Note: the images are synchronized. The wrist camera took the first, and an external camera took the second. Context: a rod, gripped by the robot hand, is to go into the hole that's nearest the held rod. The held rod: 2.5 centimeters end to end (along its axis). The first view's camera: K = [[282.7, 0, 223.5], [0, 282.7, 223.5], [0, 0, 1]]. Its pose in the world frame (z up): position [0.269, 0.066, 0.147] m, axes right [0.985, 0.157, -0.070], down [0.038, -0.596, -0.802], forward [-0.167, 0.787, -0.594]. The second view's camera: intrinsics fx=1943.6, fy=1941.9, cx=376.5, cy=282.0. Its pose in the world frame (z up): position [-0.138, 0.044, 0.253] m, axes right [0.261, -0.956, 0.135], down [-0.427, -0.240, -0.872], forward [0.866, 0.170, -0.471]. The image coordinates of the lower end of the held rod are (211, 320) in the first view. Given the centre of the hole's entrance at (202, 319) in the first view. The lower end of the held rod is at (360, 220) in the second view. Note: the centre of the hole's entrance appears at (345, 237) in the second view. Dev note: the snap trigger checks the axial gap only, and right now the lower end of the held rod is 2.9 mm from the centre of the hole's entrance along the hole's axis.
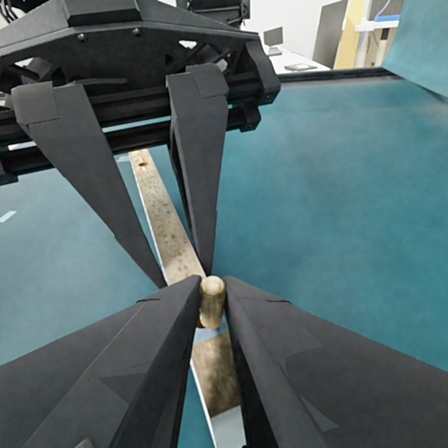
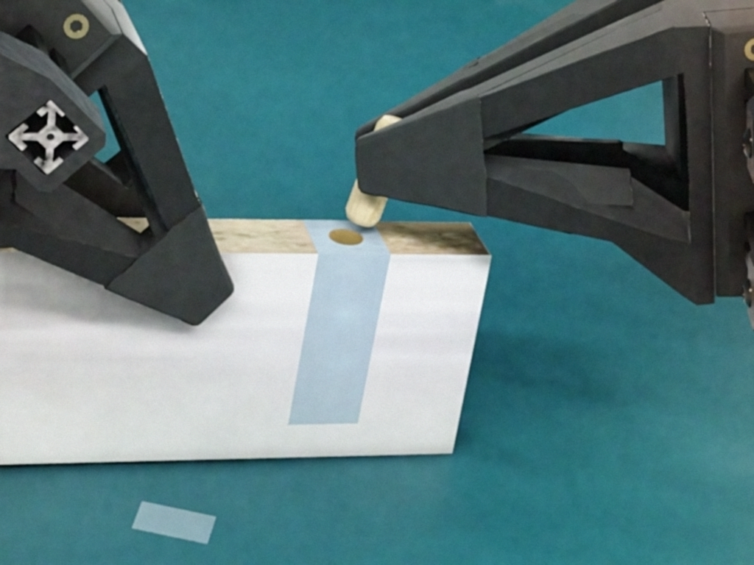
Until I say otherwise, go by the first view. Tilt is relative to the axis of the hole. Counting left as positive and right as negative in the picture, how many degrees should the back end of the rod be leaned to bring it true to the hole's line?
4°

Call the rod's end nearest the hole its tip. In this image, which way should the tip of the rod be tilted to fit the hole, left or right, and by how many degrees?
Right, 4 degrees

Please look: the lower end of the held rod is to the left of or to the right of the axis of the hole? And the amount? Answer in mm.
right, 3.4 mm

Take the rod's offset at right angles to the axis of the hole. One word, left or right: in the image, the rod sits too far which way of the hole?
right

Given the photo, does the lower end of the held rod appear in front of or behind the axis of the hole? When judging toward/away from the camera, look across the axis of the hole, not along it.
in front

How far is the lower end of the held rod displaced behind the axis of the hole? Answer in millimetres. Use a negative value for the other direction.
-3.2

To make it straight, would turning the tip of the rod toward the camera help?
Yes

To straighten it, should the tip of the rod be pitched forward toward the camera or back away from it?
The tip should be pitched forward toward the camera.
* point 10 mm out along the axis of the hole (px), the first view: (198, 302)
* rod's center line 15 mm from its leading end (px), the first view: (212, 300)
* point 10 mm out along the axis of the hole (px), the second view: (351, 197)
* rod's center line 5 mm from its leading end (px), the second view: (367, 200)
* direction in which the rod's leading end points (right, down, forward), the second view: [-0.33, 0.87, 0.36]
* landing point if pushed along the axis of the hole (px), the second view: (358, 231)
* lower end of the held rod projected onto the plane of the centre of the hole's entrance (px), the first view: (212, 324)

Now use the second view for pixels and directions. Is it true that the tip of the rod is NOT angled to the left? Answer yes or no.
no

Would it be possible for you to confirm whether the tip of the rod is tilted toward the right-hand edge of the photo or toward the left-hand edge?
It is tilted toward the left-hand edge.
